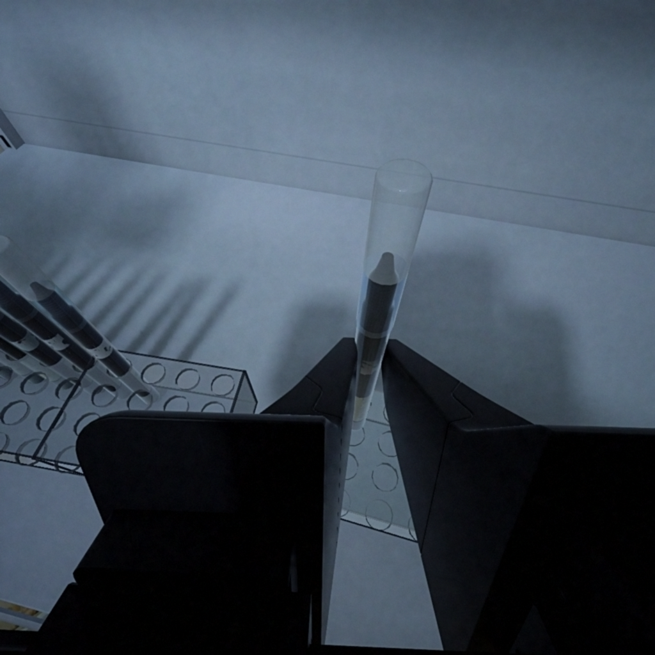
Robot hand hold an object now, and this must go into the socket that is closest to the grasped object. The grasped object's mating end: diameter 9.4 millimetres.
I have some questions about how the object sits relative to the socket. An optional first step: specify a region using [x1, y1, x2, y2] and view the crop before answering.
[310, 390, 410, 490]
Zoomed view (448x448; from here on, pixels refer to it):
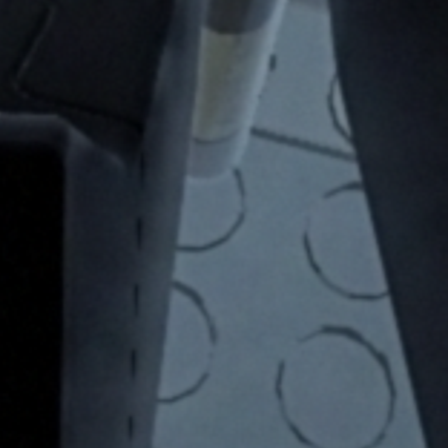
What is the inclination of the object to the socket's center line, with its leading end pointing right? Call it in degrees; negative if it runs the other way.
1
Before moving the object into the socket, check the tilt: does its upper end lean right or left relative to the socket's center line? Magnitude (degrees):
Left, 1 degree
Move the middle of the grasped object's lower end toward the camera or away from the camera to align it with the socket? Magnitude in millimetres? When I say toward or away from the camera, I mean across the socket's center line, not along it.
Toward, 5 mm
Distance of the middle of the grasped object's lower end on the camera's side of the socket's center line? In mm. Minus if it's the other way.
-5
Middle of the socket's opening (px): (190, 192)
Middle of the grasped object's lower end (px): (200, 140)
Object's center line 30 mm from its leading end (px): (221, 37)
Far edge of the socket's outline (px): (204, 141)
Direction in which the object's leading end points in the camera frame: [0.00, 0.55, 0.84]
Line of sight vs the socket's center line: 17 degrees
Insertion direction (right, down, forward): [-0.02, 0.54, 0.84]
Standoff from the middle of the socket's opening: 3 mm
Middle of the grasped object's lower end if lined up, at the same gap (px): (192, 185)
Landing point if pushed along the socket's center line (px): (198, 148)
